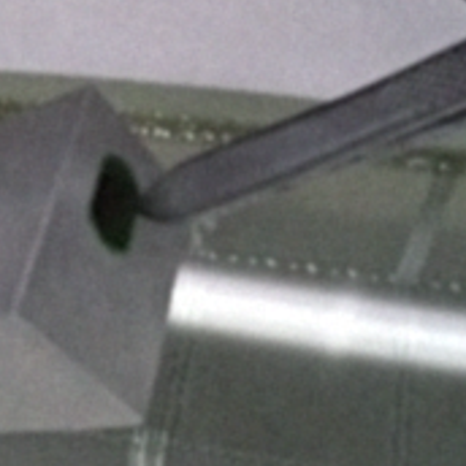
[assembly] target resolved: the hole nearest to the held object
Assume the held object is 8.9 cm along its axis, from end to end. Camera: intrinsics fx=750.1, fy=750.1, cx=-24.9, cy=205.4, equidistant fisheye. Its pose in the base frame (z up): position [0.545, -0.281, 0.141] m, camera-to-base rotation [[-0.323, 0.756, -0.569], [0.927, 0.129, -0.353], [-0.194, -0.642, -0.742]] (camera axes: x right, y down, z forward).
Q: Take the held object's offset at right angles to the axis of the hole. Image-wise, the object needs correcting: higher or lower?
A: Higher
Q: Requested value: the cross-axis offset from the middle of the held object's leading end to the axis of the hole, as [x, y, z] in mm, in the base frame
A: [0.7, -1.4, 2.2]
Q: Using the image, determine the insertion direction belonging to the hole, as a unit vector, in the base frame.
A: [0.00, -0.85, -0.53]
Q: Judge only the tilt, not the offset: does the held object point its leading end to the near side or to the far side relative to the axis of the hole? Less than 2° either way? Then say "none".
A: far side
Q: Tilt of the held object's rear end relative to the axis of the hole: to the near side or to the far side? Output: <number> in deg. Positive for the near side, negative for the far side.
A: +3
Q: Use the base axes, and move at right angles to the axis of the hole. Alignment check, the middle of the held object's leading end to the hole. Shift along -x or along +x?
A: +x
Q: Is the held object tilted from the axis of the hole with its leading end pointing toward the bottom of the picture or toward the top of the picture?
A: down
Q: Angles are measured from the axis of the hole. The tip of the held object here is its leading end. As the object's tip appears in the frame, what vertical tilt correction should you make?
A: Tip tilted up
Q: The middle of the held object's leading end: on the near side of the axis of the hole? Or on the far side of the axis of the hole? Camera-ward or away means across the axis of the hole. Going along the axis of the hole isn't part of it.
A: far side
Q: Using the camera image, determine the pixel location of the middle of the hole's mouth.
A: (116, 202)
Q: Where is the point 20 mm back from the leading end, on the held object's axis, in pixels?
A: (298, 150)
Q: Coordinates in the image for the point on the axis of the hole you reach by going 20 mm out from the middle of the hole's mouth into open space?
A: (283, 152)
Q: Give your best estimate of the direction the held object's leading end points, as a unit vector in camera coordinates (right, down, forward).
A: [-0.63, 0.28, 0.73]
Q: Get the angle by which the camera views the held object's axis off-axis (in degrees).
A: 55
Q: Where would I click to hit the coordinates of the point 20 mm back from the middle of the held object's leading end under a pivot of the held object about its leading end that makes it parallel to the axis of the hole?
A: (306, 161)
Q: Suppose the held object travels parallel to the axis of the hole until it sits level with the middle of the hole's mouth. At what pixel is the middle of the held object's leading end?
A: (130, 212)
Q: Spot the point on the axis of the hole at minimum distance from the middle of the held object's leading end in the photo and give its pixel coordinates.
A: (125, 199)
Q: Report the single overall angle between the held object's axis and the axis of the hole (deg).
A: 5
